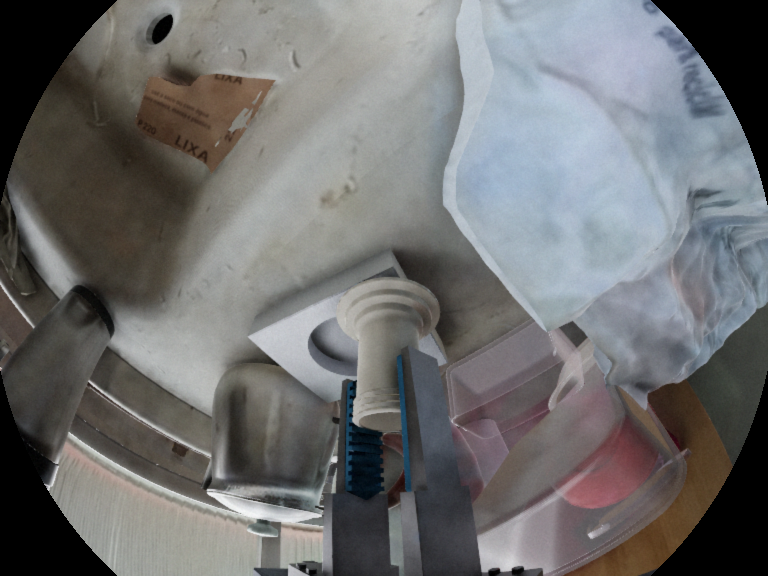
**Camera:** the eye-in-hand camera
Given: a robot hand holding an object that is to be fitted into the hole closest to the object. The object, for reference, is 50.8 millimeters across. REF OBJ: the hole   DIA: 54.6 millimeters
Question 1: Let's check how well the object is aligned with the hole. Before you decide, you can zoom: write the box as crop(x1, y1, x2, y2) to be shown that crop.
crop(70, 160, 480, 570)
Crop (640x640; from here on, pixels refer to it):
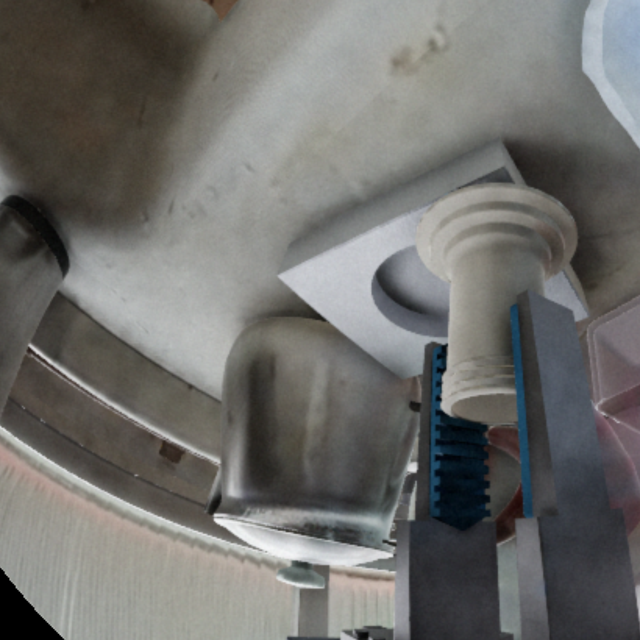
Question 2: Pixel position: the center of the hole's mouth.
(444, 295)
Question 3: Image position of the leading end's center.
(496, 243)
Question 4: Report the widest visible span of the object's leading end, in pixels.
161
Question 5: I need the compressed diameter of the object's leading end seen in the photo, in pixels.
106
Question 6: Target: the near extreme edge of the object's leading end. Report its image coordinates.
(497, 182)
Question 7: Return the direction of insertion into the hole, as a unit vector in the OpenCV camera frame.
[-0.07, -0.59, 0.80]
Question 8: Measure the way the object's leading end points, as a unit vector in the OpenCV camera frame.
[-0.01, -0.69, 0.73]
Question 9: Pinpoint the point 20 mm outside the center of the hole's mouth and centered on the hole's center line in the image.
(443, 339)
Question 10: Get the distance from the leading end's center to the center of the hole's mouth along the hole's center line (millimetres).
5.8
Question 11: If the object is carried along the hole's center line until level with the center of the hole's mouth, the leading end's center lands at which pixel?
(495, 231)
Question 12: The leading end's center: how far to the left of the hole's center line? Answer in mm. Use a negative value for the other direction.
-18.9
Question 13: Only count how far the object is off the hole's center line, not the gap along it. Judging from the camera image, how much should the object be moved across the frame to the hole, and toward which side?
18.9 mm toward the left
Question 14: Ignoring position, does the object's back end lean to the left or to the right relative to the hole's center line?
left
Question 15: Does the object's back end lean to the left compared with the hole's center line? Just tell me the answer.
yes
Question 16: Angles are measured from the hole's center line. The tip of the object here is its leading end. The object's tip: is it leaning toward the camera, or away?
toward
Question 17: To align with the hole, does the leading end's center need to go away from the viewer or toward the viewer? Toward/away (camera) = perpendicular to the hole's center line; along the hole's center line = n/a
away
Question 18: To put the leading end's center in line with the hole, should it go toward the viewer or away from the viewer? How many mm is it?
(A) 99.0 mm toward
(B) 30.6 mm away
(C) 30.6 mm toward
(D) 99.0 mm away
B
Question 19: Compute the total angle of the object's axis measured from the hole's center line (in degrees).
8
